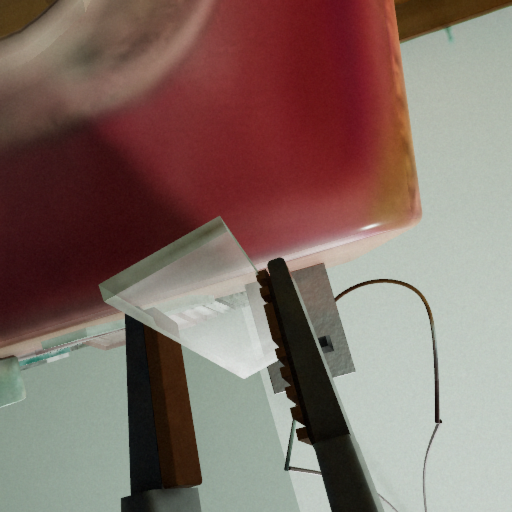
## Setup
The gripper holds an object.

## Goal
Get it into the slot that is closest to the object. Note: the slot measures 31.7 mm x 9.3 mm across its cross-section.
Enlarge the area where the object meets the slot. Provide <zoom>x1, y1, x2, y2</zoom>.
<zoom>100, 202, 410, 512</zoom>
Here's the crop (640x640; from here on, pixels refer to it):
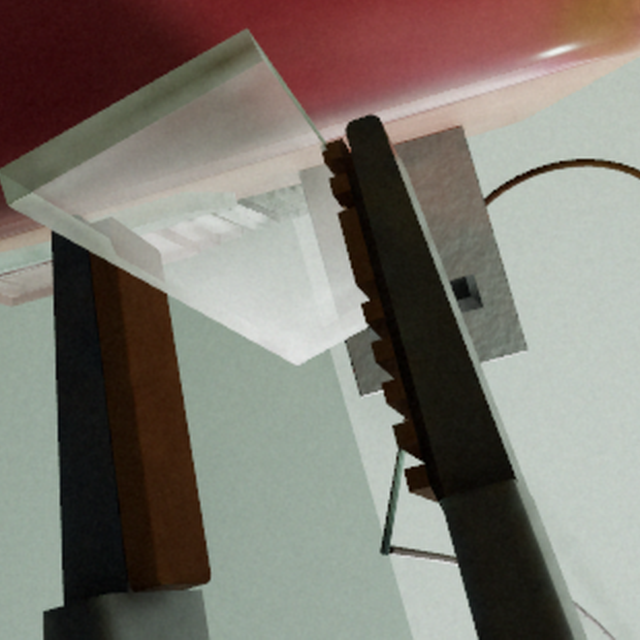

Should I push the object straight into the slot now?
No. Tilt the object's tail end 13° to the right and 18° toward the bottom of the picture, pivoting on its leading end. Turn it 13° clockwise, as seen from its tail end. Move the object 18.1 mm to the right and 9.1 mm toward the bottom of the picture. Then guide it straight in.

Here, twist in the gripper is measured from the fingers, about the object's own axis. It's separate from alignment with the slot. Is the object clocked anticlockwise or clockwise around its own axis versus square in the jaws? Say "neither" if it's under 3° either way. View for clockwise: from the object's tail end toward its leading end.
anticlockwise

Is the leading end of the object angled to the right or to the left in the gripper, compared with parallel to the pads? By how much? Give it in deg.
0°
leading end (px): (357, 319)
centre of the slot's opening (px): (422, 306)
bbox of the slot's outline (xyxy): [361, 273, 483, 338]
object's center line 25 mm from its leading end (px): (320, 288)
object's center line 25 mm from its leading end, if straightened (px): (359, 342)
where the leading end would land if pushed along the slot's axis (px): (355, 272)
